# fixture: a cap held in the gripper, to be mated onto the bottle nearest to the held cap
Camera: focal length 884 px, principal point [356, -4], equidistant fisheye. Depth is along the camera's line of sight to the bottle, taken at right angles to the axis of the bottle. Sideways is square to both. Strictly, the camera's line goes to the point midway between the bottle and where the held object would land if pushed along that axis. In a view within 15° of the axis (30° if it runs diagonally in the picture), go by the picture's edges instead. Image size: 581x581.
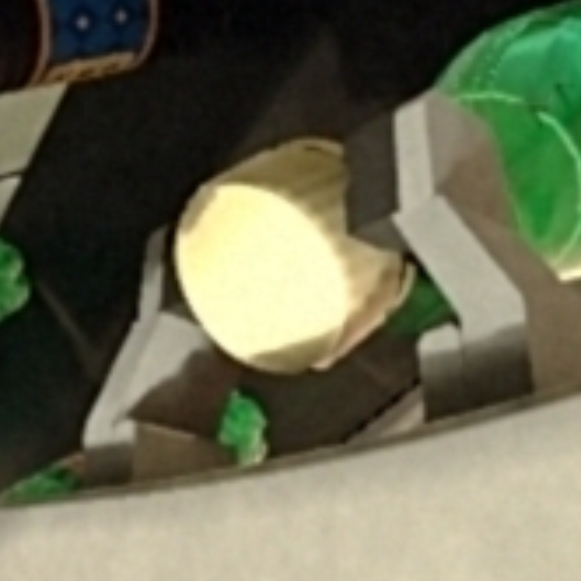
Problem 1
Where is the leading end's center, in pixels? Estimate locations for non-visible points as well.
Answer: [326, 235]
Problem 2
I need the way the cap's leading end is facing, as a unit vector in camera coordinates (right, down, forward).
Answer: [0.50, -0.13, 0.86]
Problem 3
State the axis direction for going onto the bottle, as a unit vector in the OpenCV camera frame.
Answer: [0.54, -0.10, 0.83]
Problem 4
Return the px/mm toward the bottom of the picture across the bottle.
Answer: 6.2
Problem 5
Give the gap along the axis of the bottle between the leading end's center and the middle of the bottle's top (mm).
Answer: 8.7 mm
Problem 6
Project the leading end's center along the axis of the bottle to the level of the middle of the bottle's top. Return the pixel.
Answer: [357, 218]
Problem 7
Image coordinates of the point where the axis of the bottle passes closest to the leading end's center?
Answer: [352, 282]
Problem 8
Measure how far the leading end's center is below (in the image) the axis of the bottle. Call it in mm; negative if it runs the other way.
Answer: -8.3
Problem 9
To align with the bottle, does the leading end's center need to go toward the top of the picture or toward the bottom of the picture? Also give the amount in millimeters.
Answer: Down, 8.3 mm
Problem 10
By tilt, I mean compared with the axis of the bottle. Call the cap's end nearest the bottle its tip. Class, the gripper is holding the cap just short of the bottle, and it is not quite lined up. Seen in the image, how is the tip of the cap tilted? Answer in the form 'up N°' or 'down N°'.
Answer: up 3°
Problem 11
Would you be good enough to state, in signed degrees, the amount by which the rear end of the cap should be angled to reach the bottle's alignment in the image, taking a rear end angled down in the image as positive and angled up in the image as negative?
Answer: -3°
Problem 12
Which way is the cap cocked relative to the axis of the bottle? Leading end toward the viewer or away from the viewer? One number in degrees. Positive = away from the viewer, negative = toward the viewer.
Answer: 1
